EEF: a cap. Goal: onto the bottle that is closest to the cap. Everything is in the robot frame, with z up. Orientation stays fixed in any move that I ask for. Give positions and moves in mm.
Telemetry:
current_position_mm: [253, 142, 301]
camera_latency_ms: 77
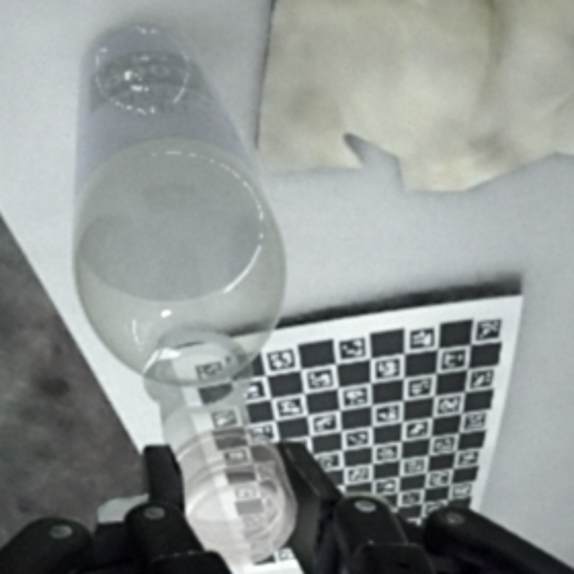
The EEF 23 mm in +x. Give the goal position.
[276, 142, 301]
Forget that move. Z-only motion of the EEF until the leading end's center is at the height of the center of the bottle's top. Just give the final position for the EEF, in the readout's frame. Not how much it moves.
[253, 142, 271]
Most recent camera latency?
77 ms
